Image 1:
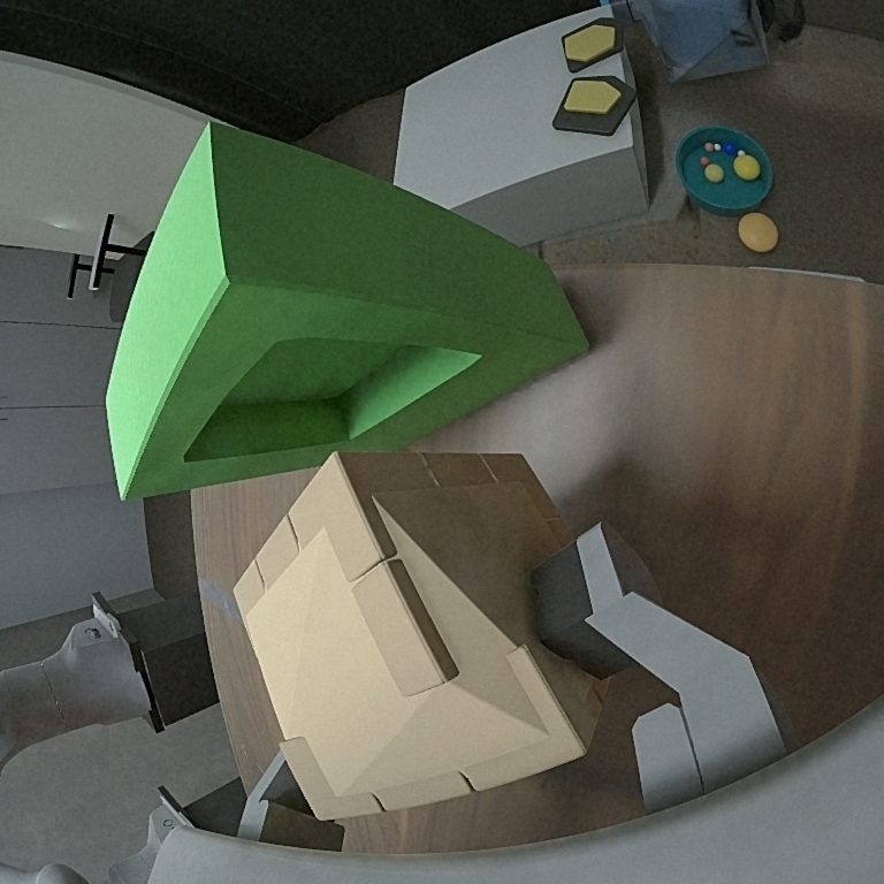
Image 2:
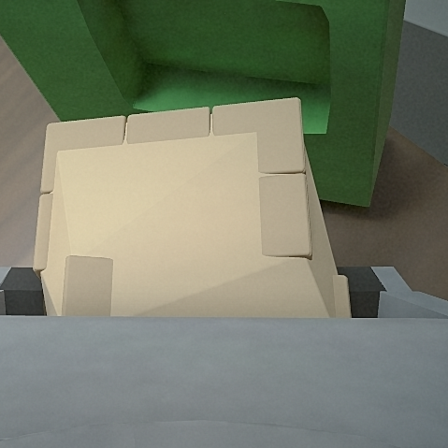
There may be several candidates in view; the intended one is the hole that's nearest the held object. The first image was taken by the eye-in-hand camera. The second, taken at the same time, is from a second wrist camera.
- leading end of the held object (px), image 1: [376, 523]
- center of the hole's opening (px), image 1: [326, 408]
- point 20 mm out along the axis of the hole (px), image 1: [352, 487]
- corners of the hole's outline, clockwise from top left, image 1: [273, 335], [490, 353], [351, 440], [177, 465]
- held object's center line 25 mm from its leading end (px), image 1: [424, 622]
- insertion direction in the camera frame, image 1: [-0.35, -0.93, 0.15]
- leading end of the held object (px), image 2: [185, 176]
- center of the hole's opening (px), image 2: [209, 66]
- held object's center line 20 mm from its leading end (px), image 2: [184, 249]
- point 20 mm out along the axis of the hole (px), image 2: [188, 137]
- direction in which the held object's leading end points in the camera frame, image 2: [0.06, -0.91, 0.42]
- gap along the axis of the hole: 29.5 mm
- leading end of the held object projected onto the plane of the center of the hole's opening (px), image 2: [216, 71]
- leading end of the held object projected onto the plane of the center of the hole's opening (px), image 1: [336, 405]
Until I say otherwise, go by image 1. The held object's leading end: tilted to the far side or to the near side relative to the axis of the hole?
far side
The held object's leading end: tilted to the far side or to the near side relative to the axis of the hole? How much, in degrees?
18° to the far side
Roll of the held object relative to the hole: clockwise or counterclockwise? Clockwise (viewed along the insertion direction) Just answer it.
clockwise
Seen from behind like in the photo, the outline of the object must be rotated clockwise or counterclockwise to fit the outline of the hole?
counterclockwise
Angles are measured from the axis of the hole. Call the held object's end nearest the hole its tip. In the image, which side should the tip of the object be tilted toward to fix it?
Right
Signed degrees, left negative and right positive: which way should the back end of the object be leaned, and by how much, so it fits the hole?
-5°
